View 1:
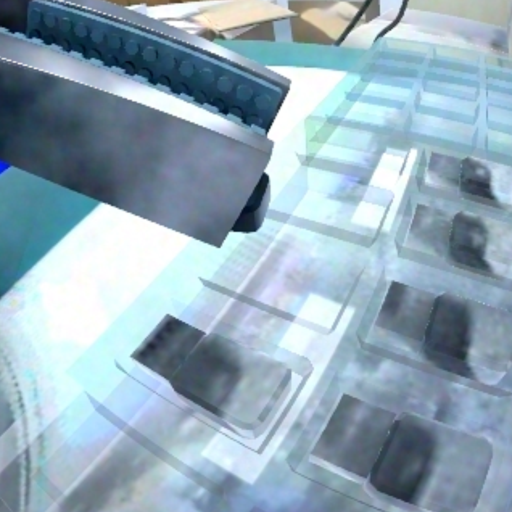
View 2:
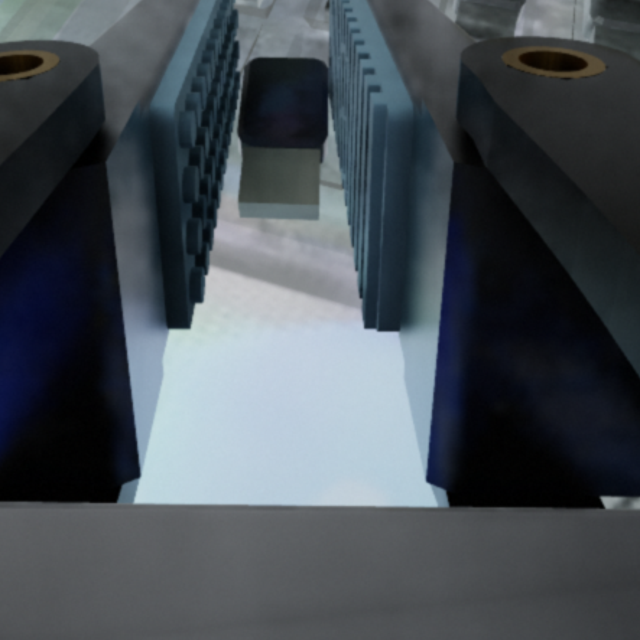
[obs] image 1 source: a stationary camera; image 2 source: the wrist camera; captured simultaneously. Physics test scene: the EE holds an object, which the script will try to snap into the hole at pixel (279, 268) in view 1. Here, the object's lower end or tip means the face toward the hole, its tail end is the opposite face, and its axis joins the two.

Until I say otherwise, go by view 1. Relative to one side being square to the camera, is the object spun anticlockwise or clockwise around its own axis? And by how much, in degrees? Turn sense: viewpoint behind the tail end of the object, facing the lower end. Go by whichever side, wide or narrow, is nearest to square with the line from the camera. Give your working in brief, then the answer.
Across its lower end, its midline runs from [148, 203] to [267, 215]
Square to the camera, that would run from [142, 222] to [266, 195]
So it's rolled about 27° clockwise
Answer: 27° clockwise

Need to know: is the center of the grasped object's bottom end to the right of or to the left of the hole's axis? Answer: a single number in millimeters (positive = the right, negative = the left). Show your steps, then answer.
Lower end at [204, 209], hole at [279, 268]
Gap along the axis ≈ 9.9 mm
Pushed straight in, it lands at [211, 240]
Its miss has a component of 62.9 px to the left
Scale that way ≈ 4.34 px/mm
Offset = 62.9 / 4.34 = 14.5 mm
Answer: -14.5

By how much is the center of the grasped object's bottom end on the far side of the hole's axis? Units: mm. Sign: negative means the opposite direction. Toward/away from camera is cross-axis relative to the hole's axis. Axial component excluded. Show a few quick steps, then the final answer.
View 1: lower end at [204, 209], hole at [279, 268]
View 2: lower end at [283, 146], hole at [320, 100]
Let g be the gap along the axis, d the offset away from view 1's camera, and s the offset to the right in view 1
s ≈ -14.5 mm
In view 1 it looks 14.4 mm out along the axis: 0.67 g + 0.73 d + 0.09 s = 14.4
In view 2 it looks -7.8 mm out along the axis: 0.63 g - 0.29 d + 0.72 s = -7.8
Solving: g = 9.9 mm, d = 12.4 mm
Answer: 12.4

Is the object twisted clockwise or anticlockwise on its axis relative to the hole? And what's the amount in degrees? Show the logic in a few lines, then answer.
Across its lower end, its midline runs from [148, 203] to [267, 215]
Matched to the hole, that would run from [157, 194] to [260, 226]
So it's rolled about 15° anticlockwise
Answer: 15° anticlockwise

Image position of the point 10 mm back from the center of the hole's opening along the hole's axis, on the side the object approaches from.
[277, 234]

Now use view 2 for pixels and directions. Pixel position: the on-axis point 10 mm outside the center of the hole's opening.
[321, 65]

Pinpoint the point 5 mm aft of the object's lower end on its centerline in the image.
[283, 128]

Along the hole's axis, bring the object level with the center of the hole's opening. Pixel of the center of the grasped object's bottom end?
[285, 178]
